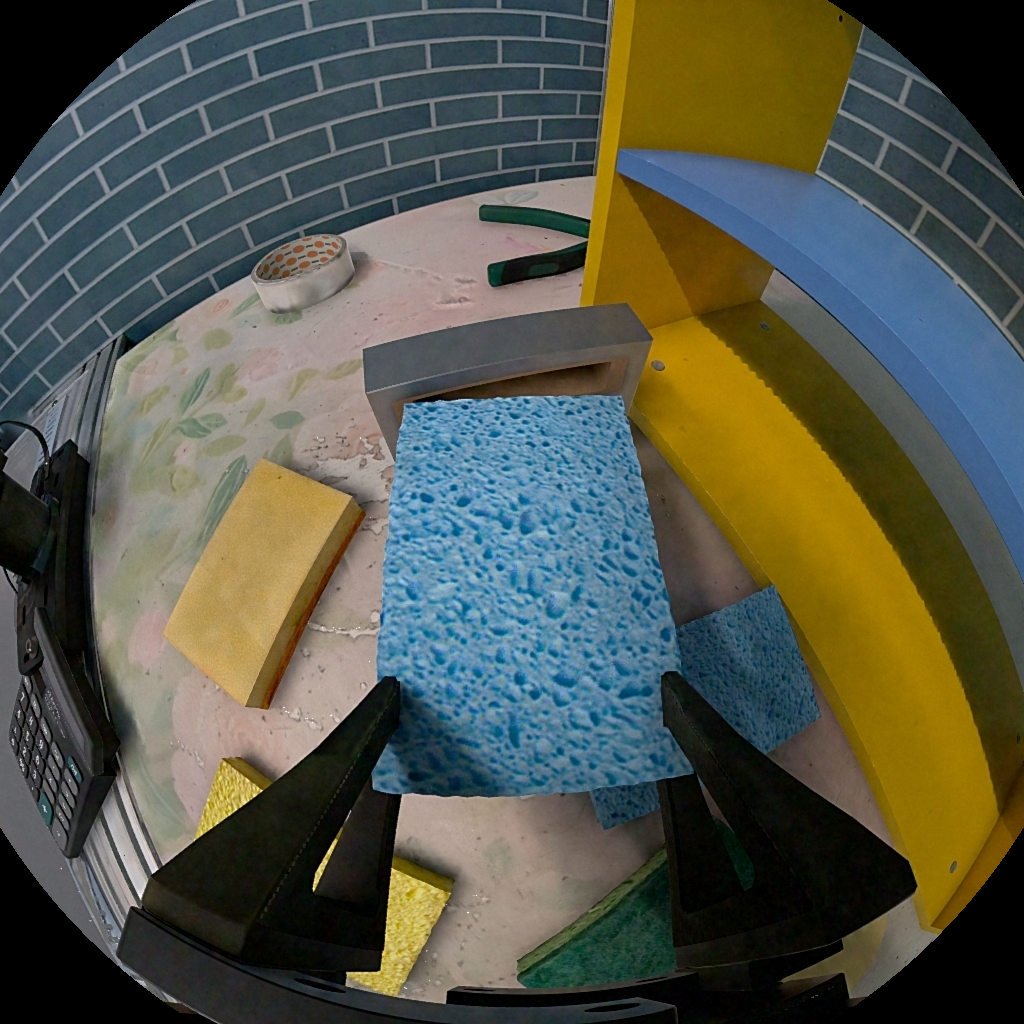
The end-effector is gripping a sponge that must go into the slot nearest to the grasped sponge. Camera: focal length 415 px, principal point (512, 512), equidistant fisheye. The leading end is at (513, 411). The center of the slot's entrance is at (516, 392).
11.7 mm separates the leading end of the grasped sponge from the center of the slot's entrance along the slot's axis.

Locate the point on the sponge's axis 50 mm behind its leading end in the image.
(520, 537)

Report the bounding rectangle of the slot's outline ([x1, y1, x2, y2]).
[412, 361, 612, 428]

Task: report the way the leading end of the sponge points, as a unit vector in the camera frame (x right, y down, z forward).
[-0.04, -0.87, 0.50]

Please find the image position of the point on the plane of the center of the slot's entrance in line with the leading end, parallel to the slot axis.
(504, 388)

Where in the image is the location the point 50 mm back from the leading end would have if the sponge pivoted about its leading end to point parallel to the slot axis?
(557, 537)

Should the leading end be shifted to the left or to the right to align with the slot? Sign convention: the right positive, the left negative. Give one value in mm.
+4

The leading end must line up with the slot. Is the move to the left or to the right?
right

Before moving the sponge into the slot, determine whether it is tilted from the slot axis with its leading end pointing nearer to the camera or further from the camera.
further

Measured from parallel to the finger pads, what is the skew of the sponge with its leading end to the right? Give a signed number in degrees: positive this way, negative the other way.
-3

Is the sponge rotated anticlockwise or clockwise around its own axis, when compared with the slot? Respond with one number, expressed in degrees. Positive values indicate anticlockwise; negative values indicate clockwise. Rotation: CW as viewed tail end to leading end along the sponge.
+1

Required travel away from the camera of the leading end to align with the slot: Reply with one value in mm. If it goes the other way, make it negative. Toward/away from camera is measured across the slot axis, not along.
+5

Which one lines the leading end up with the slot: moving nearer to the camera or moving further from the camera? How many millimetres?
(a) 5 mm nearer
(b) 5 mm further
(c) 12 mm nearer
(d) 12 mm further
b
